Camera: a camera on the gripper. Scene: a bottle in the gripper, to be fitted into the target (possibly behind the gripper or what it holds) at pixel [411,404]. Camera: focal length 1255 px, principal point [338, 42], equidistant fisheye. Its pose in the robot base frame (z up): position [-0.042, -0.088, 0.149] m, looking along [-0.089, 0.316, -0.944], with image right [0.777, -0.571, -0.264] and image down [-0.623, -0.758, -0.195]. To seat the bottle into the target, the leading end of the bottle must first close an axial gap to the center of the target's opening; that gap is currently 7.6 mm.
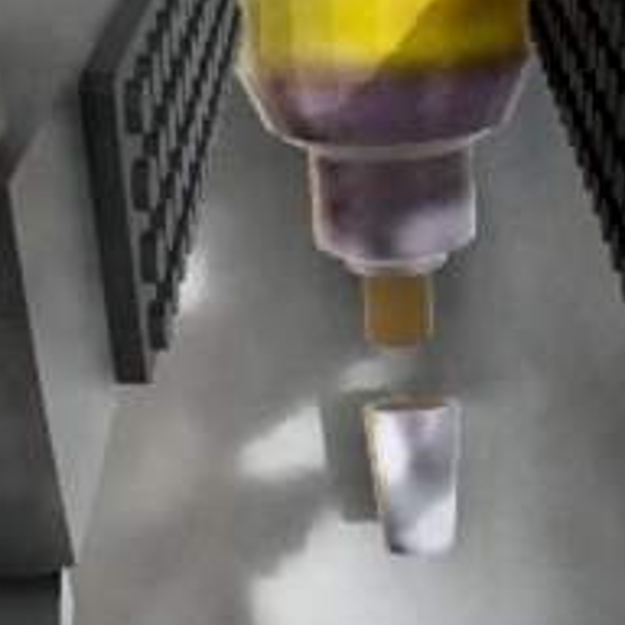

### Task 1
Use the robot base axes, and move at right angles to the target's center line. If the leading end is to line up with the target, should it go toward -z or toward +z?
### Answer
+z
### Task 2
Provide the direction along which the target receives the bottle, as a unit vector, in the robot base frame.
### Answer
[-0.56, -0.82, -0.09]
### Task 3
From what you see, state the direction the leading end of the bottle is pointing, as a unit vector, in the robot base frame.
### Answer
[-0.59, -0.73, -0.35]
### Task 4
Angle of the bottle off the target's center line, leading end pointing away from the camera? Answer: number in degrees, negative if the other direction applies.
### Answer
16.0
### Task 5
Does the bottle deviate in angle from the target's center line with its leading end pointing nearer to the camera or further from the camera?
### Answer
further
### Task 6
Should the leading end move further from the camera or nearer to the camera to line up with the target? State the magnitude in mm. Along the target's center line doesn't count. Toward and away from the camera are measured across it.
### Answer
Unclear from this view: probably between 10.0 mm nearer and 0.0 mm. I'd look again from closer, or from another side.
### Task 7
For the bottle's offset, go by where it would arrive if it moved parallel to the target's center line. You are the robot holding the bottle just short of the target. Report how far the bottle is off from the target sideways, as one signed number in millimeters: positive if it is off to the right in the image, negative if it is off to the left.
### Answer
-0.9 mm
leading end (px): [399, 334]
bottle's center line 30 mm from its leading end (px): [387, 70]
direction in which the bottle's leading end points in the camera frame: [0.05, 0.99, 0.15]
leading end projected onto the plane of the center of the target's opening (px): [403, 401]
